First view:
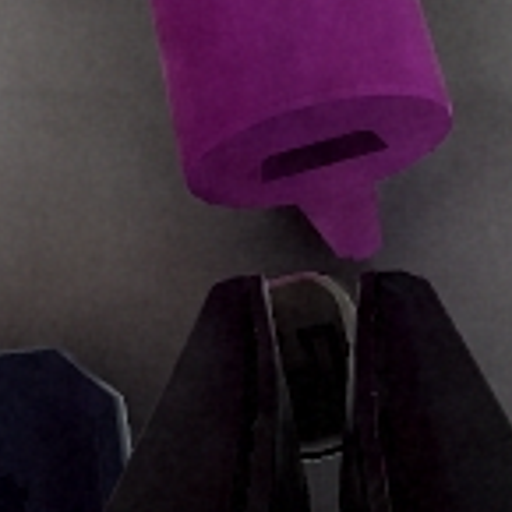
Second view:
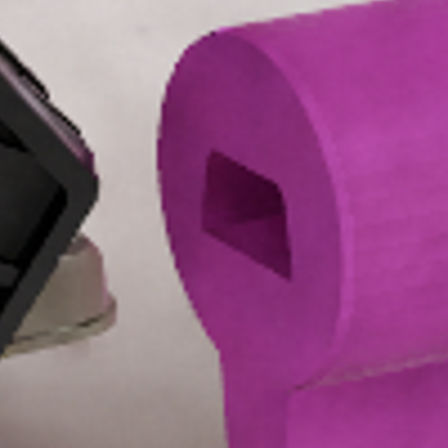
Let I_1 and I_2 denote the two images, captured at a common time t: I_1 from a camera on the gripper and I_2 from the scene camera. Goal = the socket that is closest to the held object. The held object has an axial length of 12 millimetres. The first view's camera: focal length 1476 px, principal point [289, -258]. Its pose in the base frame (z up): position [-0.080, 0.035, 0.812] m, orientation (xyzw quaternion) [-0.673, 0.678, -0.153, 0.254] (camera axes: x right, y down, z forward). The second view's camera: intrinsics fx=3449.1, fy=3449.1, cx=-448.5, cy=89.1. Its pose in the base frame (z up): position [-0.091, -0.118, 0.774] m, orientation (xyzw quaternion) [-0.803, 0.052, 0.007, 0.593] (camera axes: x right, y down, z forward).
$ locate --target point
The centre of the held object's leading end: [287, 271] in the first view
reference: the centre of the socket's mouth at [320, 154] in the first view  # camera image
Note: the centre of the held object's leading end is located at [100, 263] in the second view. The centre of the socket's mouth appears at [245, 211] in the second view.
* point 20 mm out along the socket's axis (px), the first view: [397, 464]
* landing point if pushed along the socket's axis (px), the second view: [205, 242]
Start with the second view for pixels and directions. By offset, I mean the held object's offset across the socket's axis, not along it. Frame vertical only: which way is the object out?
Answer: Toward the bottom
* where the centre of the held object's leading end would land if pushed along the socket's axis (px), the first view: [267, 184]
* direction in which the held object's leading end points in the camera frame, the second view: [0.94, -0.19, 0.28]
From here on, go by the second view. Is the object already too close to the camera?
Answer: No
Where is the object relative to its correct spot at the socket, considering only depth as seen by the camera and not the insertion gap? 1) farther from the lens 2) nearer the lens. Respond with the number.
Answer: 1
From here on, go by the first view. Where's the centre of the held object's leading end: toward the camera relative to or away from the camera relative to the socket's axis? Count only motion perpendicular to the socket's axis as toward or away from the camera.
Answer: away
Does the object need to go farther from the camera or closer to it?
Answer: Closer to the camera, by 3.3 mm.
